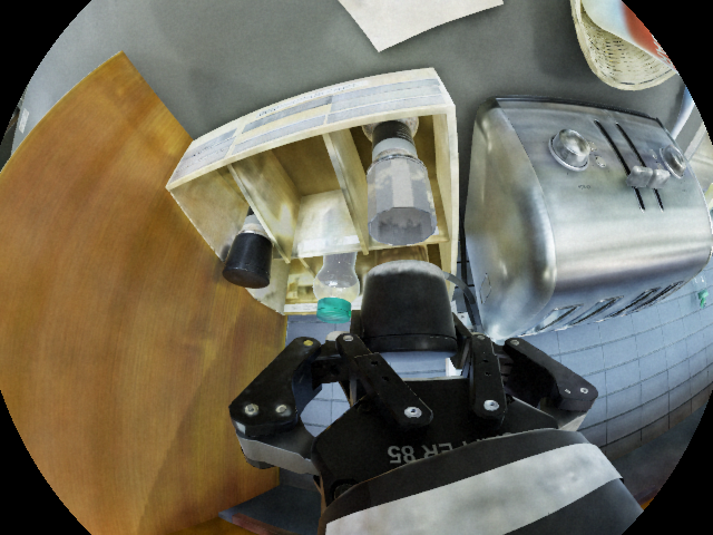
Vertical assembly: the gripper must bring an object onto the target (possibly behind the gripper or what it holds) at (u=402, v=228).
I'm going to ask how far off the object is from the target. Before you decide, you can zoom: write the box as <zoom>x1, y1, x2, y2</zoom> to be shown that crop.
<zoom>280, 150, 520, 390</zoom>
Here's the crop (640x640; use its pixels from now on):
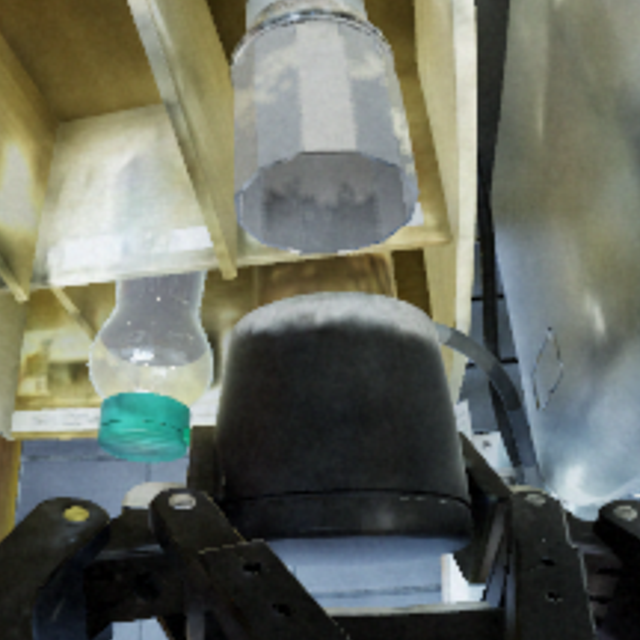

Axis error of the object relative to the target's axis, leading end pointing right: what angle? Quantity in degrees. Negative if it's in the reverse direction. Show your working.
Leading end at [332, 338]
50 mm back along its center line: [335, 547]
If it were straight, that would be at [340, 547]
The difference has a component of 5.2 px left
At about 4.55 px/mm, that's 5.2 / 4.55 = 1.1 mm
Its tail end leans asin(1.1 / 50) = 1° that way, so its leading end points right
=> 1

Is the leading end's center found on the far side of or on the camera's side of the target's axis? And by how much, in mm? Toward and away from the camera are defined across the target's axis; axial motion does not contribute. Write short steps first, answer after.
Leading end at [332, 338], target at [326, 208]
Gap along the axis ≈ 36.3 mm
Pushed straight on, it lands at [324, 212]
Its miss has a component of 4.5 px away from the camera
Scale that way ≈ 2.12 px/mm
Offset = 4.5 / 2.12 = 2.1 mm
=> Far side, 2.1 mm

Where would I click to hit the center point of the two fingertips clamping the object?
[324, 460]

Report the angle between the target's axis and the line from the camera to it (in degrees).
56 degrees

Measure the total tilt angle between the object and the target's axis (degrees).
1 degree
